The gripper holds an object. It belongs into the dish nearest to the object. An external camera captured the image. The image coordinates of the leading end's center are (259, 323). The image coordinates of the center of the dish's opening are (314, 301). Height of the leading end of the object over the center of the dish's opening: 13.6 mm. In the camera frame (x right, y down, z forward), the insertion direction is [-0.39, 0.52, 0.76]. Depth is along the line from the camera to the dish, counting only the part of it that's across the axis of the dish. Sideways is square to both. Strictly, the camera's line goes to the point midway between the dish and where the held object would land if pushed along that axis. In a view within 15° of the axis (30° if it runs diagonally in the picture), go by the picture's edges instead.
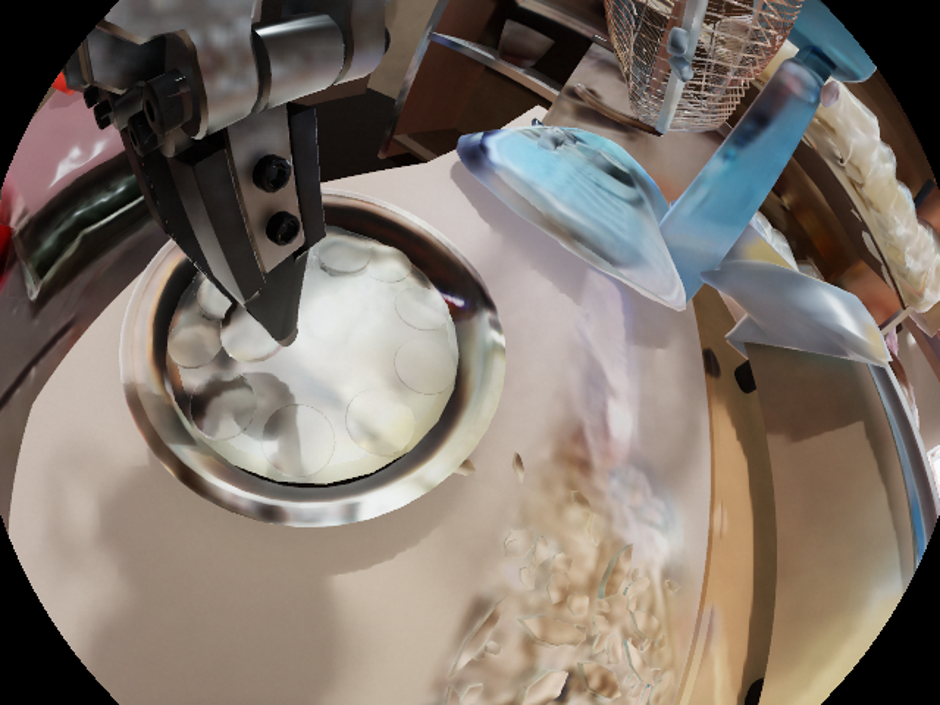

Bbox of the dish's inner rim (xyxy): [132, 192, 492, 504]
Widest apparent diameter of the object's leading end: 86 px
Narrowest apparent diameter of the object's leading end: 65 px
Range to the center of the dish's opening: 12.5 cm
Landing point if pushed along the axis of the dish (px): (263, 349)
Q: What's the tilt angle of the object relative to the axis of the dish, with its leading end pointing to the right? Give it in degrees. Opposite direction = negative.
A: 17
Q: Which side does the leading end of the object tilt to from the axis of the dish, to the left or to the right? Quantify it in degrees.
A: Right, 17°
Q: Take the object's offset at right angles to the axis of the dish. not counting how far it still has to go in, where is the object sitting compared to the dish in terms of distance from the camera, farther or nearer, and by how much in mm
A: nearer, 18.2 mm
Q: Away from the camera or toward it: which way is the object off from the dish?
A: toward
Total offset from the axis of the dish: 26.0 mm
